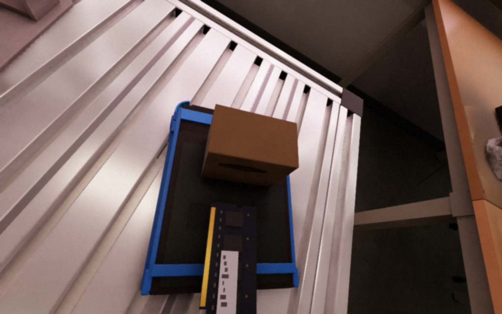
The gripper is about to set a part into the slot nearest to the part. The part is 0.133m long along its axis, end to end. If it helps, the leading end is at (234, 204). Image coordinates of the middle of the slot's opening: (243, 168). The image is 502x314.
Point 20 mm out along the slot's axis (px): (241, 196)
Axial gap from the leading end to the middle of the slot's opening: 25.2 mm
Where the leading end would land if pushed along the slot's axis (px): (237, 168)
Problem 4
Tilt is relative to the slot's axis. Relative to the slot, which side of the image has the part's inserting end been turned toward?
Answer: Left
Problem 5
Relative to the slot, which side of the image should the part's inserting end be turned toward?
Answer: Right
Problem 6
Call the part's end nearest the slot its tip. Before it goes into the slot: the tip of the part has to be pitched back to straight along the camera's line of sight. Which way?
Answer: Toward the lens
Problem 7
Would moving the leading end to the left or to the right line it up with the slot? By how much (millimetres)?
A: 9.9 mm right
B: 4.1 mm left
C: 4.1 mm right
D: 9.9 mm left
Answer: C
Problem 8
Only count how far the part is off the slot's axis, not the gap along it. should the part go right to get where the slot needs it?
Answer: yes
